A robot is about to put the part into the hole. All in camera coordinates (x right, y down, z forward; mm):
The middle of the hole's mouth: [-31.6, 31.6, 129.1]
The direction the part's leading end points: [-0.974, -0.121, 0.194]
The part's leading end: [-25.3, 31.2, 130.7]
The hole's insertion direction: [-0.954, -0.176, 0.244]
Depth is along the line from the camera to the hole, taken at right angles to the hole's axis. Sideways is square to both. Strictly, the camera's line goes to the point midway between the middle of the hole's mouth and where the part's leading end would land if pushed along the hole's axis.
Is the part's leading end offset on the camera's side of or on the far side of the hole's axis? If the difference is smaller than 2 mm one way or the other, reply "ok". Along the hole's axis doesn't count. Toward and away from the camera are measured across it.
Far side

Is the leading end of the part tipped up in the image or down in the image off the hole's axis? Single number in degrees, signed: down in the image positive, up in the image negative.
+4

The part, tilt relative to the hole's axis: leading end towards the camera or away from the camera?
Towards

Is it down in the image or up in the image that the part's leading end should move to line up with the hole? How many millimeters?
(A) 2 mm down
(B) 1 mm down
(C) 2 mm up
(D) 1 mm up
A
